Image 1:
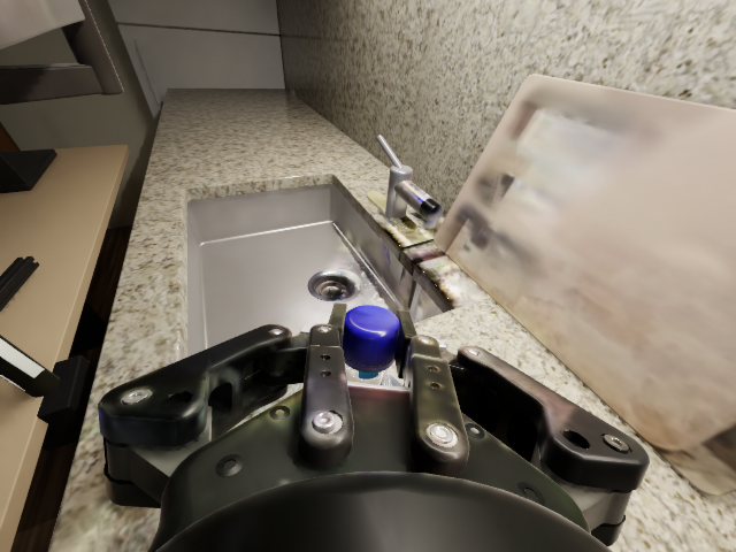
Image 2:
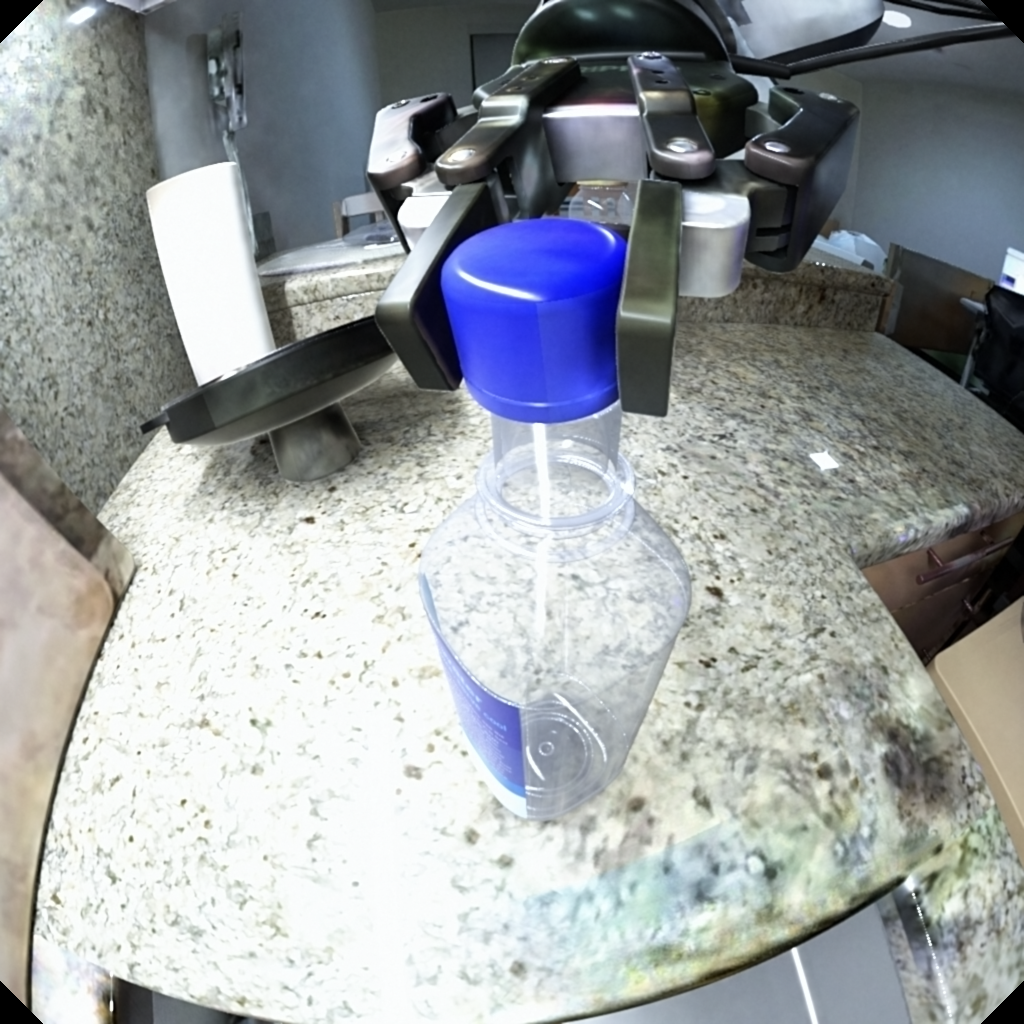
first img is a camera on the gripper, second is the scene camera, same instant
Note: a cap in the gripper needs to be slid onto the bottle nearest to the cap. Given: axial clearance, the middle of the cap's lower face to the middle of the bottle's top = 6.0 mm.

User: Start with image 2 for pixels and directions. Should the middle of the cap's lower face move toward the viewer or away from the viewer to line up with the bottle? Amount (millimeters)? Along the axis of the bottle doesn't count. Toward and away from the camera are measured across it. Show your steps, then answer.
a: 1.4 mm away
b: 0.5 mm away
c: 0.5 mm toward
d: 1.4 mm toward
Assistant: Image 2: leading end at (549, 364), bottle at (556, 391)
Image 1: leading end at (368, 352), bottle at (365, 361)
Let g be the gap along the axis, d the offset away from image 2's camera, and s the offset to the right in image 2
s ≈ -1.2 mm
In image 2 it looks 4.8 mm out along the axis: 0.9 g + 0.44 d = 4.8
In image 1 it looks 4.7 mm out along the axis: 0.53 g - 0.81 d - 0.27 s = 4.7
Solving: g = 6.0 mm, d = -1.4 mm
So: a

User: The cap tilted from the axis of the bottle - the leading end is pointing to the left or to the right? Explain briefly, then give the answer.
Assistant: Leading end at (549, 364)
20 mm back along its center line: (538, 265)
If it were straight, that would be at (548, 255)
The difference has a component of 9.9 px to the left
At about 6.38 px/mm, that's 9.9 / 6.38 = 1.6 mm
Its top leans asin(1.6 / 20) = 5° that way, so its leading end points to the right
So: right

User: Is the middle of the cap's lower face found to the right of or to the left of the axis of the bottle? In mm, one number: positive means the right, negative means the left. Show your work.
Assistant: Leading end at (549, 364), bottle at (556, 391)
Gap along the axis ≈ 6.0 mm
Pushed straight on, it lands at (549, 394)
Its miss has a component of 6.4 px to the left
Scale that way ≈ 5.38 px/mm
Offset = 6.4 / 5.38 = 1.2 mm
So: -1.2

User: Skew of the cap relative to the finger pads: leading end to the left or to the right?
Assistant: left

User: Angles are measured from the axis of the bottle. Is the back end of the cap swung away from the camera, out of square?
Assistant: No

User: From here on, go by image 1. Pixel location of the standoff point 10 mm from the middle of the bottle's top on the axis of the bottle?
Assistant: (367, 351)

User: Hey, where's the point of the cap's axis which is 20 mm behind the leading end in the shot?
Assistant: (371, 322)

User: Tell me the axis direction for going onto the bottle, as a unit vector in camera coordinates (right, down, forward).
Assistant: [-0.07, 0.75, 0.66]

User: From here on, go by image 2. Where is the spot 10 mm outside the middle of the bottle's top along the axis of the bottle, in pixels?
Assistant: (556, 341)

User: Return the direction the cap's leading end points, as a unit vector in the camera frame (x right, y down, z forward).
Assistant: [0.14, 0.57, 0.81]

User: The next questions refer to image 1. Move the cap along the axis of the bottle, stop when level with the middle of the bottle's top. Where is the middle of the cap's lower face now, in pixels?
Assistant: (367, 358)
